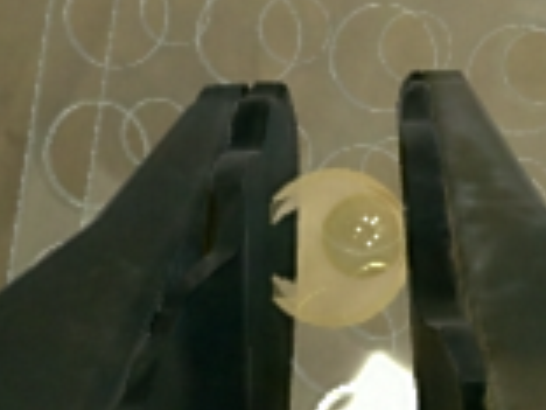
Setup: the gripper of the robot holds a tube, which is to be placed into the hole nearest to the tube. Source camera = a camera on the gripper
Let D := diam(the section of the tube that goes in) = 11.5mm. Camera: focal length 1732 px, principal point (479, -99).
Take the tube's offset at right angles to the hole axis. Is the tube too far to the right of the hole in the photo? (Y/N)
Y
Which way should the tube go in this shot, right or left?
It should go left.
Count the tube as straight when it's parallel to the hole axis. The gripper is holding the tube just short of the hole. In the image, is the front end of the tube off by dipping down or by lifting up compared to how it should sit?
down
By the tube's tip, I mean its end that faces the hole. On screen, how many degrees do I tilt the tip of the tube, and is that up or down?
8°, up
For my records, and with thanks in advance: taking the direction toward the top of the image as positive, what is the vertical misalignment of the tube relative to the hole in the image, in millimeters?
-1.8 mm
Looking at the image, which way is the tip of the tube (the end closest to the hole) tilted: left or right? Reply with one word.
left
